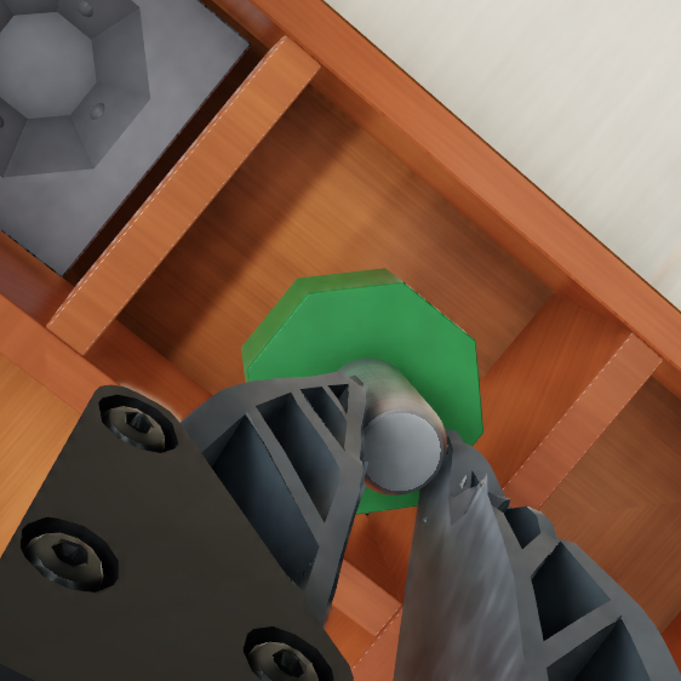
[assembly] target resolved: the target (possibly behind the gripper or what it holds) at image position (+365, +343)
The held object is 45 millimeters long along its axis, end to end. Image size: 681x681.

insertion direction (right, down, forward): [-0.14, -0.15, 0.98]
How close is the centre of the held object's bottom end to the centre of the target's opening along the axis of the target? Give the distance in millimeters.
Hard to tell when looking along the axis: about 0 to 20 mm. A side view would help.
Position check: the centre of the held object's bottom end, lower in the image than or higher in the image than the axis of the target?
lower
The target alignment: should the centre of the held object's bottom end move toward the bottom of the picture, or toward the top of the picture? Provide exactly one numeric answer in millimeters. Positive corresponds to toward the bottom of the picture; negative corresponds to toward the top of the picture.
-4.2
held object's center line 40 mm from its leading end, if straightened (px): (388, 440)
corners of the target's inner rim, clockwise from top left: (323, 63), (634, 331), (404, 606), (81, 357)
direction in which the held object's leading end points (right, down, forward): [-0.15, -0.15, 0.98]
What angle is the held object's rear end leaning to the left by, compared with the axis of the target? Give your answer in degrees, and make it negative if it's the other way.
-0.9
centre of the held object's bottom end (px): (351, 377)
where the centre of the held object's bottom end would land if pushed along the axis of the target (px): (349, 373)
